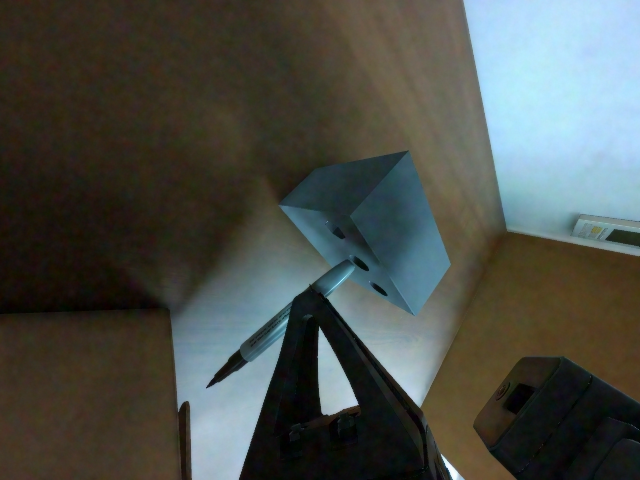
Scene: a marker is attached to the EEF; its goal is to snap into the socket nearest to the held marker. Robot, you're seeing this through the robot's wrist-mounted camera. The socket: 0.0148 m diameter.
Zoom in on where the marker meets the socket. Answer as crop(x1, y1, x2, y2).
crop(290, 230, 390, 330)
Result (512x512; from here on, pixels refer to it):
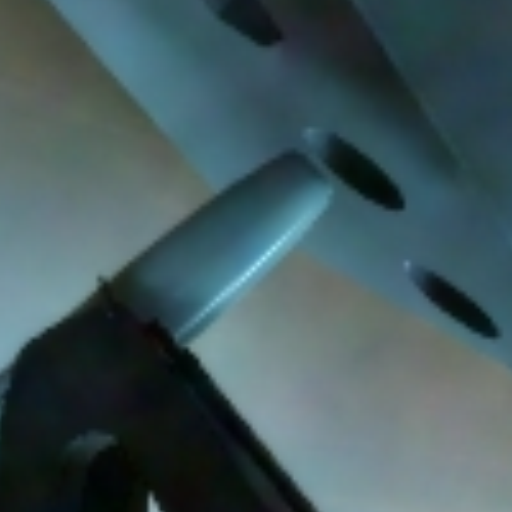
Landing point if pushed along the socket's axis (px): (330, 151)
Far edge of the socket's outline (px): (342, 181)
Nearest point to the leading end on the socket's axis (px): (339, 186)
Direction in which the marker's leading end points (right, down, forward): [0.75, -0.66, -0.03]
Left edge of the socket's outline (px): (305, 129)
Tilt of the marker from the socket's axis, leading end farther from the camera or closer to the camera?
Closer
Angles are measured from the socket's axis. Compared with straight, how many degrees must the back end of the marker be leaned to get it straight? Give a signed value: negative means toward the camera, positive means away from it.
-14°
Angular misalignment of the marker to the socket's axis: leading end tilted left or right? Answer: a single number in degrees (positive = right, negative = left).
9
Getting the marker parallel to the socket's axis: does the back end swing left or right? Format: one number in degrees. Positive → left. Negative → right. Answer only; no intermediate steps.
-9
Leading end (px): (316, 168)
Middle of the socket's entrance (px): (353, 169)
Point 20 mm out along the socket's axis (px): (248, 297)
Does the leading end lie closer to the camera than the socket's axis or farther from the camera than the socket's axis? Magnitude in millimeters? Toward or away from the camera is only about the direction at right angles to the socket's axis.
Hard to tell from this view: probably between 3.0 mm closer and 7.0 mm farther. I'd look again from closer, or from another side.
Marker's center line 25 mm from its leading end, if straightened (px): (182, 329)
